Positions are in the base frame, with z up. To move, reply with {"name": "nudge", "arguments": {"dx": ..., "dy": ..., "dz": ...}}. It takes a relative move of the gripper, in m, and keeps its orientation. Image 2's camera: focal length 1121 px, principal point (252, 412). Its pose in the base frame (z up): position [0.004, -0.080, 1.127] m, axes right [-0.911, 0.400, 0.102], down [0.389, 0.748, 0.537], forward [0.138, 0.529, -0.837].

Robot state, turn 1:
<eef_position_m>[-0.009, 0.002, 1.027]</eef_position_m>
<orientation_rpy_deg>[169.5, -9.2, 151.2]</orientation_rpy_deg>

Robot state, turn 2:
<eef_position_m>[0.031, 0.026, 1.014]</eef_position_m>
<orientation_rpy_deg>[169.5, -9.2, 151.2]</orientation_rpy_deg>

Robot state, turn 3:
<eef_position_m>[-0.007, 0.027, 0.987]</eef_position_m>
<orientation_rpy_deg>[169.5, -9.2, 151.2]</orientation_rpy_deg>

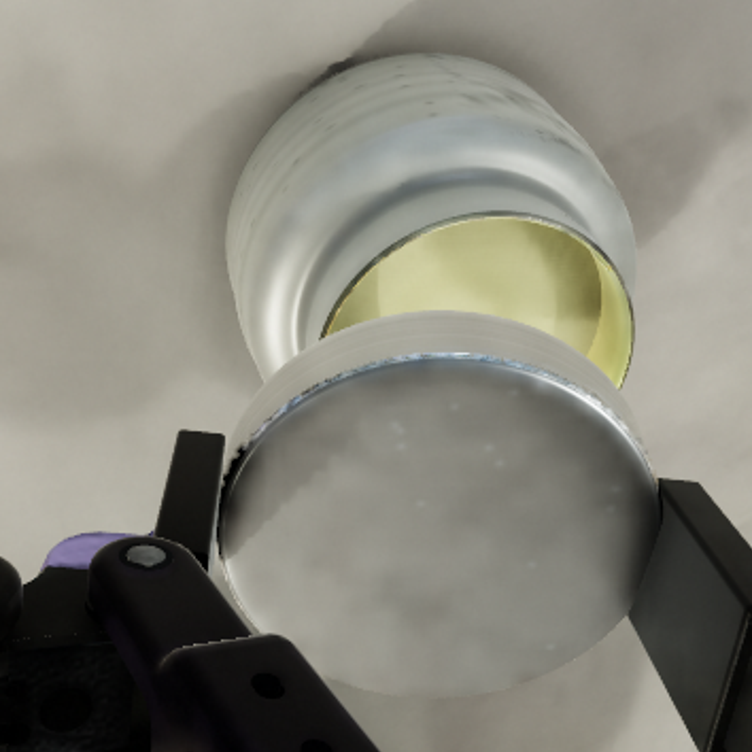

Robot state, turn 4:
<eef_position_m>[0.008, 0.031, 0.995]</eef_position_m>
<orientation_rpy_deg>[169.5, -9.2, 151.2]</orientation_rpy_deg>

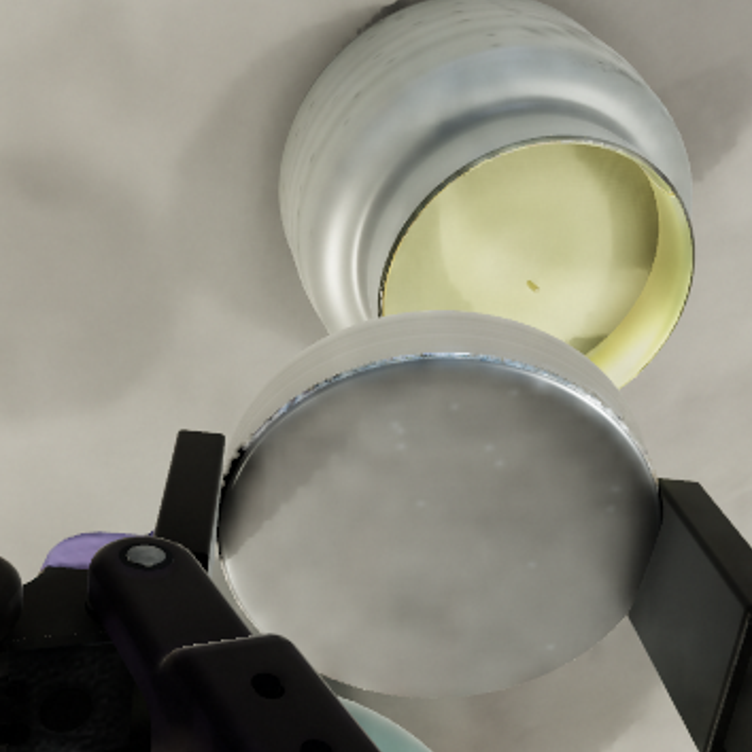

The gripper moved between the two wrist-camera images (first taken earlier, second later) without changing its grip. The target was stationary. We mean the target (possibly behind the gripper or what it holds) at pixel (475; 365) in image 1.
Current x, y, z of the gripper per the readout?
[0.008, 0.031, 0.995]
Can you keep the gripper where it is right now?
{"name": "nudge", "arguments": {"dx": 0.000, "dy": 0.000, "dz": 0.000}}
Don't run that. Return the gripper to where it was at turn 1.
{"name": "nudge", "arguments": {"dx": -0.017, "dy": -0.029, "dz": 0.032}}
